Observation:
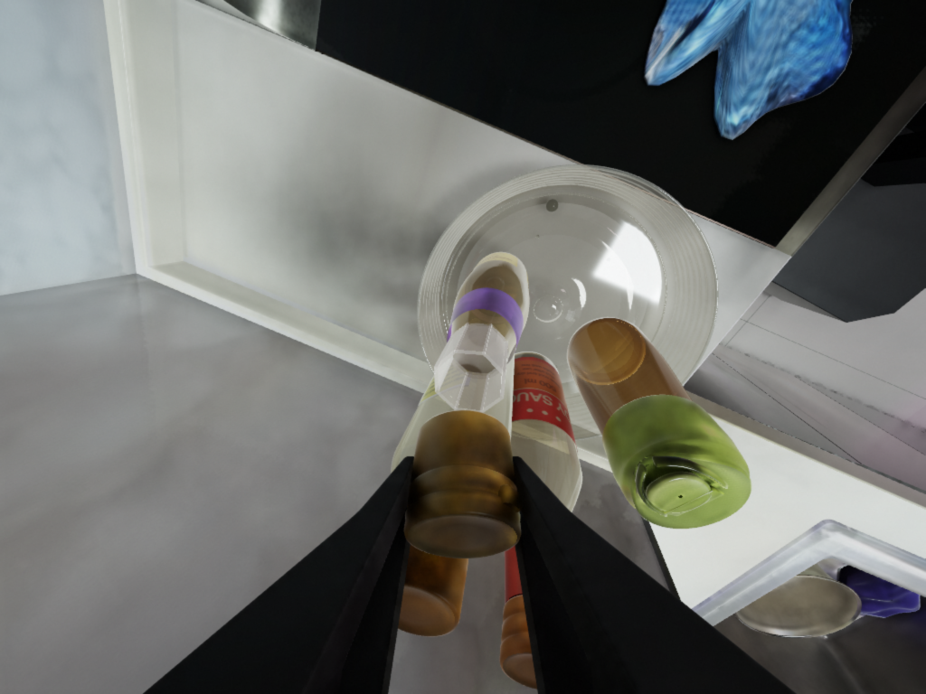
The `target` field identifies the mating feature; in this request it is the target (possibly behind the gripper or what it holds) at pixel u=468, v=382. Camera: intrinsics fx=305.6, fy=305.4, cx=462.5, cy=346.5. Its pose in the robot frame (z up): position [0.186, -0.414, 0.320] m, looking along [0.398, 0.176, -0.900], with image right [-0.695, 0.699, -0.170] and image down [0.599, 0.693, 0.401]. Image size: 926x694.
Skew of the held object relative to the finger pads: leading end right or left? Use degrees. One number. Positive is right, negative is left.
+1.2
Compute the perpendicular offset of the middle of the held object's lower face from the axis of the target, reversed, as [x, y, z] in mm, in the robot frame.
[-13.0, -12.7, 0.0]
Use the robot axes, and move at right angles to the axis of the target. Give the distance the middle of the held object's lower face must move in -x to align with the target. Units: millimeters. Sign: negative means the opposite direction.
+13.0
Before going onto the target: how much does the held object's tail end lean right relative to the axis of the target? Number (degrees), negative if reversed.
+11.5
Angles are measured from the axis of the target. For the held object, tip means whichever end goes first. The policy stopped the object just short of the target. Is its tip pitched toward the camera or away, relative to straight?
Its tip is pitched toward the camera.
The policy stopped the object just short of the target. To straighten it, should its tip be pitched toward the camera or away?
Its tip should be pitched away from the camera.
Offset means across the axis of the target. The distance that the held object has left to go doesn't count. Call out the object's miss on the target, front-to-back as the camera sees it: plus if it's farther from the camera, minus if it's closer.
+17.7 mm
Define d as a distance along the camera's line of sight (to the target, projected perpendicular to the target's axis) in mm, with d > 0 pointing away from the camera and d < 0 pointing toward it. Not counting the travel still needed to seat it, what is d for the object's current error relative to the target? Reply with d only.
17.7
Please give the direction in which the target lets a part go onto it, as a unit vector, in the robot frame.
[0.00, 0.00, -1.00]
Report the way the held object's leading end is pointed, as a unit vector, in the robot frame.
[-0.06, -0.28, -0.96]
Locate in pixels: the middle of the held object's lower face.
[463, 439]
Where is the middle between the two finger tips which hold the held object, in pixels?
[462, 470]
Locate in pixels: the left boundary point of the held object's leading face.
[417, 434]
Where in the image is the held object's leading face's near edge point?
[474, 409]
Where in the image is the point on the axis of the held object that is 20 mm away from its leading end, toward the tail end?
[462, 493]
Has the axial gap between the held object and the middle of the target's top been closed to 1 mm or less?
no
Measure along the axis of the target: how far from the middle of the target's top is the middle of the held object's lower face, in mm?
10.2 mm
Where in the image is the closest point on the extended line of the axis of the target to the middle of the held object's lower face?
[464, 397]
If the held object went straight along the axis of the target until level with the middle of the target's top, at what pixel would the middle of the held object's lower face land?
[468, 422]
